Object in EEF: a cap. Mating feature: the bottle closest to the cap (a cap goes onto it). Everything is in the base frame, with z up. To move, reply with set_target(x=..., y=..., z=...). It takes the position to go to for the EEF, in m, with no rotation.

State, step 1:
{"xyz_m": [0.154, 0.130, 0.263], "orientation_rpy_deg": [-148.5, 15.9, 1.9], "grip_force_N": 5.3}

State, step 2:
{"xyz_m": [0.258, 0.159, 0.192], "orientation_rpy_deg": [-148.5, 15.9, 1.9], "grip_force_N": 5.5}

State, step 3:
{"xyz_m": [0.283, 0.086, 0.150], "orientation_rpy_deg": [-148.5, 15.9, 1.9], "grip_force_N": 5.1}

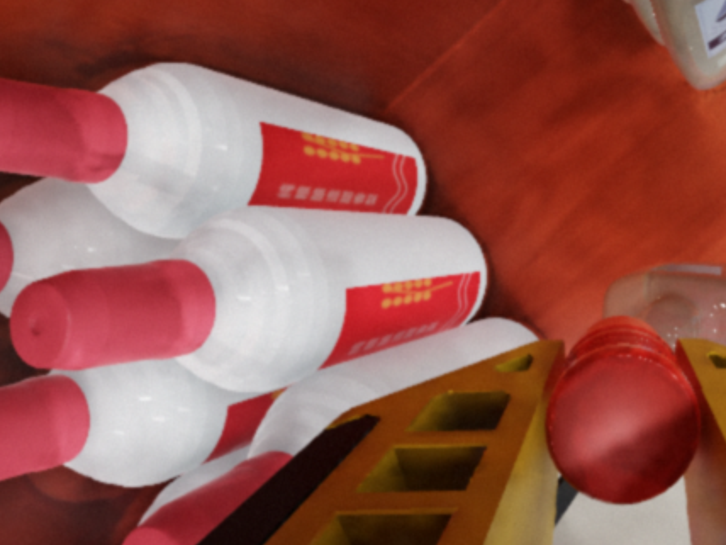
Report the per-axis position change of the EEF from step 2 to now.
[0.025, -0.073, -0.042]
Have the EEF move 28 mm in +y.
set_target(x=0.283, y=0.114, z=0.150)
